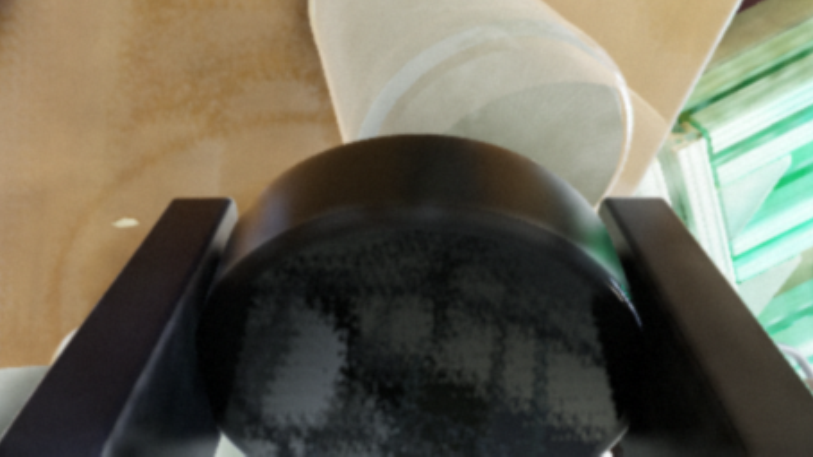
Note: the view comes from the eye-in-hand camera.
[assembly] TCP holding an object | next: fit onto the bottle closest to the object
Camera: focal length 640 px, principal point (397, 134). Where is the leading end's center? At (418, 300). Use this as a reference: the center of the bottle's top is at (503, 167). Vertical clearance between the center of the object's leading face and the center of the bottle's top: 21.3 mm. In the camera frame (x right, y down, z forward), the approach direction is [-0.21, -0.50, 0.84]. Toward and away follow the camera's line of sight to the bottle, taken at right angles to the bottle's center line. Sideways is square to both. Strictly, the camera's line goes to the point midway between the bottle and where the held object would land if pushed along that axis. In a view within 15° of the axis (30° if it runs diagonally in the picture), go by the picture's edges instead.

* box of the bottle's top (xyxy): [377, 49, 620, 266]
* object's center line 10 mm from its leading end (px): (417, 373)
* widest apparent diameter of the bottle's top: 259 px
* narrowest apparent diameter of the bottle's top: 199 px
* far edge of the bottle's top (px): (537, 252)
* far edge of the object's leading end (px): (480, 416)
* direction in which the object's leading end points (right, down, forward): [0.03, -0.51, 0.86]
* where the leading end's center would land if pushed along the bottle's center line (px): (383, 193)
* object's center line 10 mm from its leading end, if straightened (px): (441, 370)
